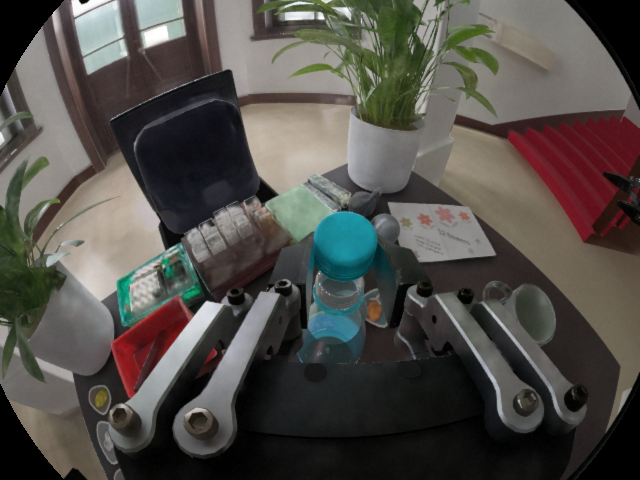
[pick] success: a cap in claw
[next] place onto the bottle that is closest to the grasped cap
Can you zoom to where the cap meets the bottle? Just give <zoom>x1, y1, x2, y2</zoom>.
<zoom>280, 200, 410, 330</zoom>
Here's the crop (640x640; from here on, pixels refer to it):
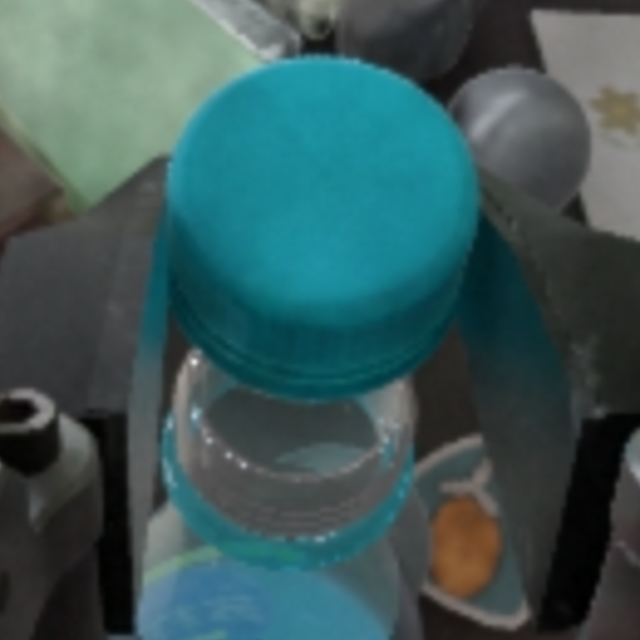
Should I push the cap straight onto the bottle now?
No. Tilt the cap's tail end 9° farther from the camera, pivoting on its lower end. Shift the cap 11 mm closer to the camera. Then slide it straight on.
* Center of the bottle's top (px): (299, 385)
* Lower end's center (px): (313, 260)
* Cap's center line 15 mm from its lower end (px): (324, 188)
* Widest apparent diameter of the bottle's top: 227 px
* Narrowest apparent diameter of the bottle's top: 196 px
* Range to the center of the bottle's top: 12.6 cm
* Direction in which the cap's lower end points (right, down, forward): [0.02, 0.50, 0.86]
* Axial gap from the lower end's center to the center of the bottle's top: 7 mm
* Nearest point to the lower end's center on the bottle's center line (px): (305, 349)
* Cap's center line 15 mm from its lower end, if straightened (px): (327, 168)
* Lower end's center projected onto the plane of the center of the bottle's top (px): (307, 299)
